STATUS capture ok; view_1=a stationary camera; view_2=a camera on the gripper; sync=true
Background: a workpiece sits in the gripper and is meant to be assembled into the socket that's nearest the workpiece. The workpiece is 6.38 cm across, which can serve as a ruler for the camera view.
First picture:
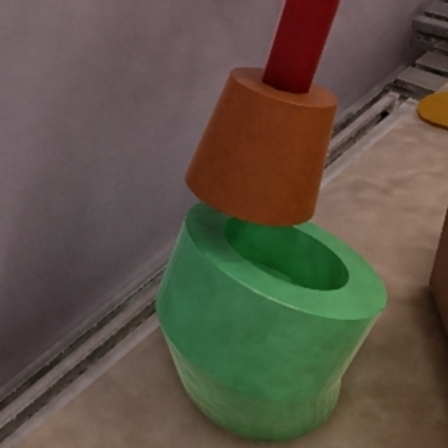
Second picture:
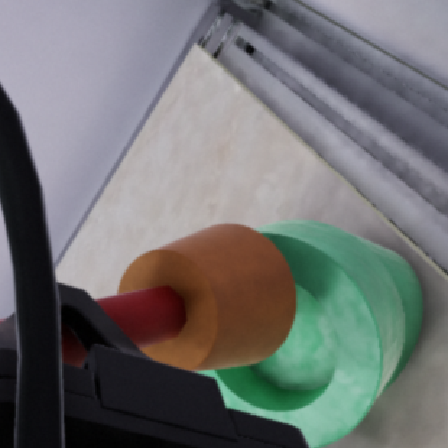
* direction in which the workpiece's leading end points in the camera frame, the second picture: [0.59, -0.02, 0.80]
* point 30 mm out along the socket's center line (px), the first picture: [310, 198]
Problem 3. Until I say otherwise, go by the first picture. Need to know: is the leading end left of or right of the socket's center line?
left
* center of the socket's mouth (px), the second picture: [266, 342]
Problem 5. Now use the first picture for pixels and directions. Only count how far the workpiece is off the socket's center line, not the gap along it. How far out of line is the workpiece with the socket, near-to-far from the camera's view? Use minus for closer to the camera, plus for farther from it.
-10.2 mm
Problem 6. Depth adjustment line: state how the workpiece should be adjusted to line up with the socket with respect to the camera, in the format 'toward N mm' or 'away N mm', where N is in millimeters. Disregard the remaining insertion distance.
away 10.2 mm
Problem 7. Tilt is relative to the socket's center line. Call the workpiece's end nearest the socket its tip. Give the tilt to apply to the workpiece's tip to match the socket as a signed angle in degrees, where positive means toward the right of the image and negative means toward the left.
-4°
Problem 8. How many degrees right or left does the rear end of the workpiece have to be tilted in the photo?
4° right.
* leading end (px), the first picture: [249, 190]
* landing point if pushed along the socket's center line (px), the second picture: [251, 282]
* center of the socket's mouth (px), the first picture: [285, 249]
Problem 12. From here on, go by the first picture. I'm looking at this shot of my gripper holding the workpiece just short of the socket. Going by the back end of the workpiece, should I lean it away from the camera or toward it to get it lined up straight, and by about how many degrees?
Away from the camera, 5°
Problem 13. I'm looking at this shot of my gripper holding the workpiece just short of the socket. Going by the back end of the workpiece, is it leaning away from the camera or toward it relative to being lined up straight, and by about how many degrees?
Toward the camera, 5°
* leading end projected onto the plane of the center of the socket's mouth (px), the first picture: [231, 234]
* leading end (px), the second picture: [230, 294]
